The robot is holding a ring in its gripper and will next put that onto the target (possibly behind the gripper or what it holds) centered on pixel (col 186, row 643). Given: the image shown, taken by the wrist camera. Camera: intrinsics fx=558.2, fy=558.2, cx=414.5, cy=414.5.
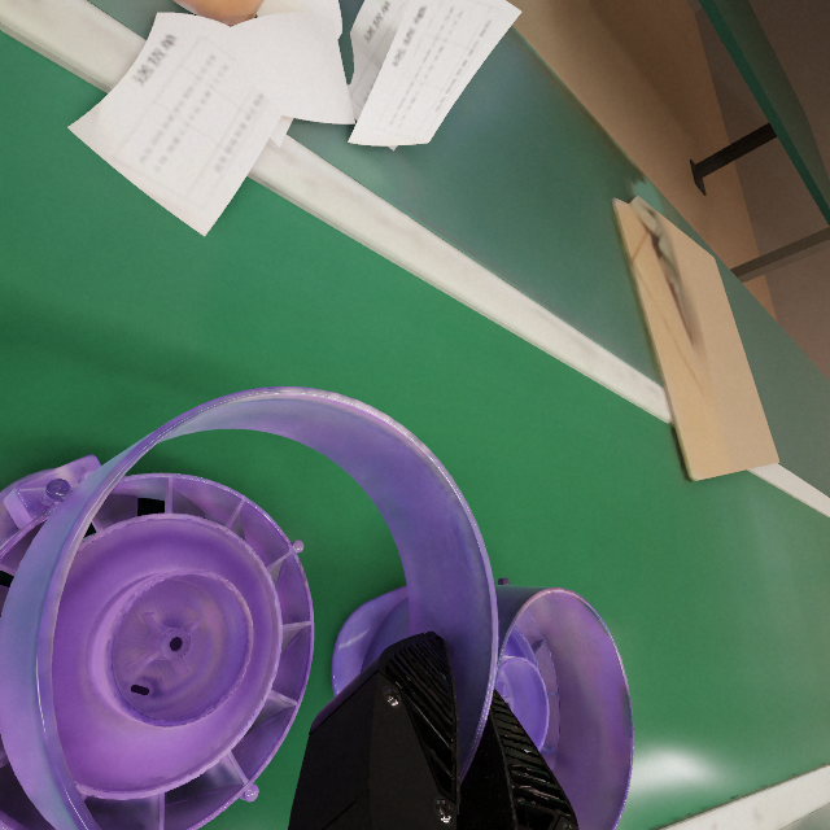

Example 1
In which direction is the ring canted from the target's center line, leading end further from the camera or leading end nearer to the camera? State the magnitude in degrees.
further, 5°

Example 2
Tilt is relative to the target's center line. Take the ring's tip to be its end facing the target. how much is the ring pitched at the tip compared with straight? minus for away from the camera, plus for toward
-5°

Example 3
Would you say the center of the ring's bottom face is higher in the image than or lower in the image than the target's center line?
higher

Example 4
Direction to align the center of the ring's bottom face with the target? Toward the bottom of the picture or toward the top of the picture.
down

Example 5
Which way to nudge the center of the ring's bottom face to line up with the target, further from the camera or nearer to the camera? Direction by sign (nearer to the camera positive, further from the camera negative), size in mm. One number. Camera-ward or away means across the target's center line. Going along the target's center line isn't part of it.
4.9

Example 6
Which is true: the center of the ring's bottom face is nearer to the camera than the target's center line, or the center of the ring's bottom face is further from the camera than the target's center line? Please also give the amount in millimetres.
further, 4.9 mm

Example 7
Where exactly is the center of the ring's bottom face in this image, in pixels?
(249, 618)

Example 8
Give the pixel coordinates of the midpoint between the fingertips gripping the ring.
(443, 654)

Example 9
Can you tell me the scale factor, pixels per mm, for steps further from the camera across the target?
2.9

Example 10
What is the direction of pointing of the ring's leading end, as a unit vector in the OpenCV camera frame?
[-0.60, 0.30, 0.74]

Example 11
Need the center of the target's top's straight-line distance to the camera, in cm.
22.0 cm

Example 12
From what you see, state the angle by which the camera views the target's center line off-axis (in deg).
22°

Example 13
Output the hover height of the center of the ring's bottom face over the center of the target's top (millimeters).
34.9 mm

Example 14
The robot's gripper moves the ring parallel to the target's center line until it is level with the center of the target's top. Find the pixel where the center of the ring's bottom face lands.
(203, 621)

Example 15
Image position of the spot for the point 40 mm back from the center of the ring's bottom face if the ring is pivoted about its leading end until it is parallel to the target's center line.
(322, 615)
